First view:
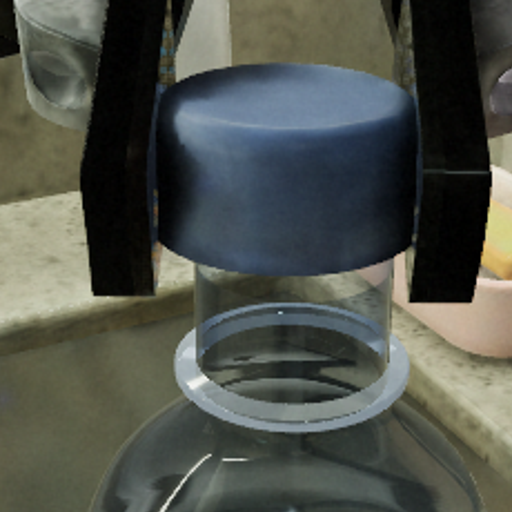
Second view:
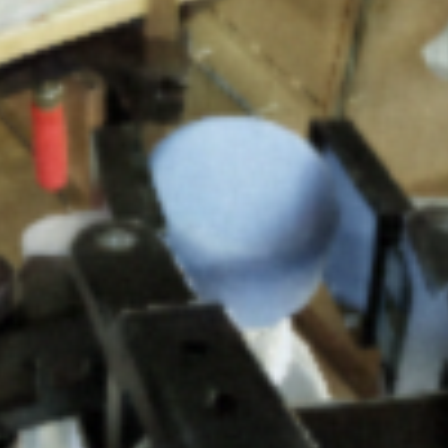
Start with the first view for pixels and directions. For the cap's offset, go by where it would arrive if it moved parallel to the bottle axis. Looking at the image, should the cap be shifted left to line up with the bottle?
No
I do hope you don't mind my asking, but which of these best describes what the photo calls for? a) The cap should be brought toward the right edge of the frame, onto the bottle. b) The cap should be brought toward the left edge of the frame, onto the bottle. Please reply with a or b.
a
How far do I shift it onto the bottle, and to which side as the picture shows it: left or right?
1.2 mm to the right
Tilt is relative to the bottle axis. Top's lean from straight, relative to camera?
3.9° away from the camera.
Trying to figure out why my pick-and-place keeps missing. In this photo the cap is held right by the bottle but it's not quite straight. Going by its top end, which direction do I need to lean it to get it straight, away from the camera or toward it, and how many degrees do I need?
Toward the camera, 3.9°
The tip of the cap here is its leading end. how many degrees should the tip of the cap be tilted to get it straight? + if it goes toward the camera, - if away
-3.9°
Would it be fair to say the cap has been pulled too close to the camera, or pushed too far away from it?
pulled
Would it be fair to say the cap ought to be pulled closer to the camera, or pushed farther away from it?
pushed
